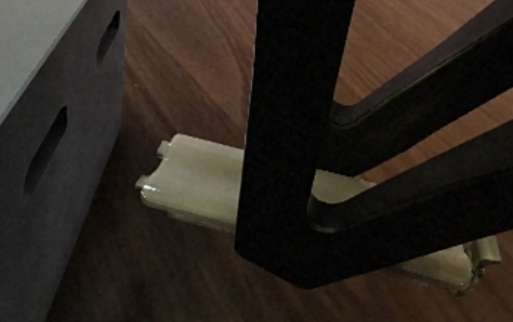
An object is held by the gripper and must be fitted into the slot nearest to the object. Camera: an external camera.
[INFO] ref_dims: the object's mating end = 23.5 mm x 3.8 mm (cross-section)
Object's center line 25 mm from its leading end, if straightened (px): (283, 185)
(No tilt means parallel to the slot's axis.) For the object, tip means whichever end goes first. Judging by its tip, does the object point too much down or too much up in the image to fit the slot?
up
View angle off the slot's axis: 75°
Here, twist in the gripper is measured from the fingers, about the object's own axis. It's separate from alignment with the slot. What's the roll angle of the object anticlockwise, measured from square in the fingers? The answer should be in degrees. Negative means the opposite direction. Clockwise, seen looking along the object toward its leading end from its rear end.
-2
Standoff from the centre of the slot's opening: 19 mm
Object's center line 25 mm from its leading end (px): (281, 199)
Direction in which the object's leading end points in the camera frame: [-0.96, -0.26, 0.14]
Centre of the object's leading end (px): (149, 164)
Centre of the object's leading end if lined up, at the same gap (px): (149, 165)
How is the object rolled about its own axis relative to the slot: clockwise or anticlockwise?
Clockwise
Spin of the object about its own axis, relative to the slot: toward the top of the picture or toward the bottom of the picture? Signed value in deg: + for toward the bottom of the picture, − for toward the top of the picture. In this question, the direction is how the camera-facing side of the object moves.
-2
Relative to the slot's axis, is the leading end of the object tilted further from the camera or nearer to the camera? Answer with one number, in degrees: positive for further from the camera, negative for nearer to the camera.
+8
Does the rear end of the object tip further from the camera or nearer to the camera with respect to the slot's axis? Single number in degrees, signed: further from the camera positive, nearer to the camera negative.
-8
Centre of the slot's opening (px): (47, 148)
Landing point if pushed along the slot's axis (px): (48, 147)
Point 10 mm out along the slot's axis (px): (100, 157)
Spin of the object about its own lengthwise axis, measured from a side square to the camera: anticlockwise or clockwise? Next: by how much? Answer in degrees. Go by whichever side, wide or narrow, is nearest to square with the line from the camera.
35° anticlockwise
